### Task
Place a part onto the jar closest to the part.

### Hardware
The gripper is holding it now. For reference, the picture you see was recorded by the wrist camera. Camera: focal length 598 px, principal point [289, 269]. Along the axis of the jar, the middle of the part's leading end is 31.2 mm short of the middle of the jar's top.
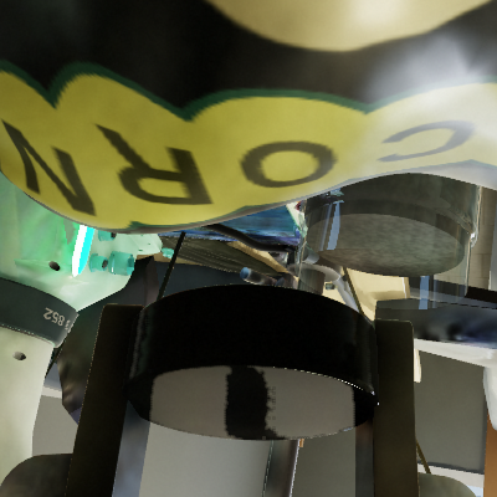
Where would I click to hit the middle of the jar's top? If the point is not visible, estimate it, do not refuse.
[383, 248]
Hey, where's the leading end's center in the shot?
[255, 340]
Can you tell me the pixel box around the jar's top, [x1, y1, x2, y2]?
[305, 213, 464, 277]
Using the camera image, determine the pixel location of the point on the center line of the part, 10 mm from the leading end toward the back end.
[252, 393]
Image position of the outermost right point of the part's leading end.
[375, 343]
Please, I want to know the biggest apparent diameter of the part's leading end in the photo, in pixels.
245 px
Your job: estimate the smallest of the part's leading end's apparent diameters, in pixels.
97 px
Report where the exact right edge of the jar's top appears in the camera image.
[462, 261]
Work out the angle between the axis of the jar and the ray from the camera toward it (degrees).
68 degrees
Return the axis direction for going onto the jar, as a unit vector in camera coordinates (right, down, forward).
[0.17, -0.93, 0.33]
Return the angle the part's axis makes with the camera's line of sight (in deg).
67 degrees
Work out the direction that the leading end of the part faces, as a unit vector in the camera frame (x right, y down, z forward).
[0.02, -0.87, 0.50]
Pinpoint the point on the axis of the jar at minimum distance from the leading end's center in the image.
[365, 380]
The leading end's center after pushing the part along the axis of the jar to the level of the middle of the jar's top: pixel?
[284, 191]
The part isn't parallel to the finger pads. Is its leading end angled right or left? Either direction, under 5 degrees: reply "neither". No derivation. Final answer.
neither
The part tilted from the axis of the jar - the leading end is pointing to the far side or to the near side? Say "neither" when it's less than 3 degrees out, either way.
Far side
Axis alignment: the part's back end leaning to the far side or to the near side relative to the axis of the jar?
Near side
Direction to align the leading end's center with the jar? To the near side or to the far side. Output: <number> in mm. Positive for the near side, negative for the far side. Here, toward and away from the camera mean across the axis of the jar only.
-21.7
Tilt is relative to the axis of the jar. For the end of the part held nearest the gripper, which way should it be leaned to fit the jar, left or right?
left
